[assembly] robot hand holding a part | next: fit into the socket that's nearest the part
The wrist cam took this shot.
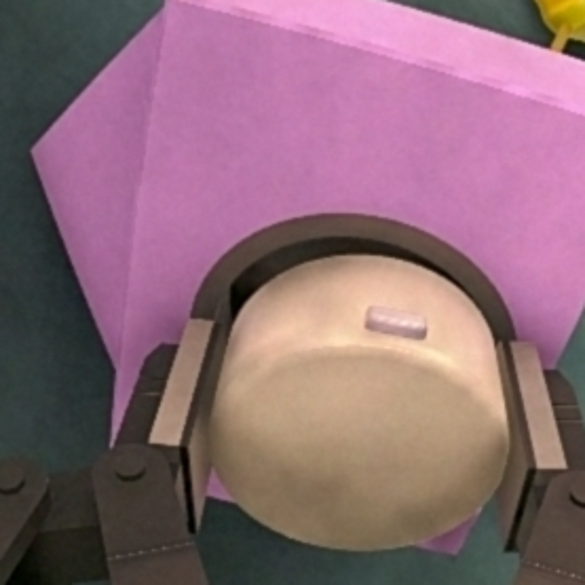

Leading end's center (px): (361, 367)
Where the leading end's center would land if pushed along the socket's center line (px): (362, 357)

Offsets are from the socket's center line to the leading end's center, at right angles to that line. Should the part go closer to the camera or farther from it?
Farther

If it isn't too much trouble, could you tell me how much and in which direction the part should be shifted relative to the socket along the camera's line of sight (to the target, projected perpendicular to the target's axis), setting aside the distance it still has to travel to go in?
1.3 mm away from the camera
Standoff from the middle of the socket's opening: 3.4 mm

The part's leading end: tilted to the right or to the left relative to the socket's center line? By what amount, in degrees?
Left, 4.3°
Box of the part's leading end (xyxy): [227, 254, 494, 459]
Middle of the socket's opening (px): (350, 360)
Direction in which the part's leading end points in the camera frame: [-0.02, -0.50, 0.87]
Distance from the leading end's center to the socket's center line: 2.7 mm
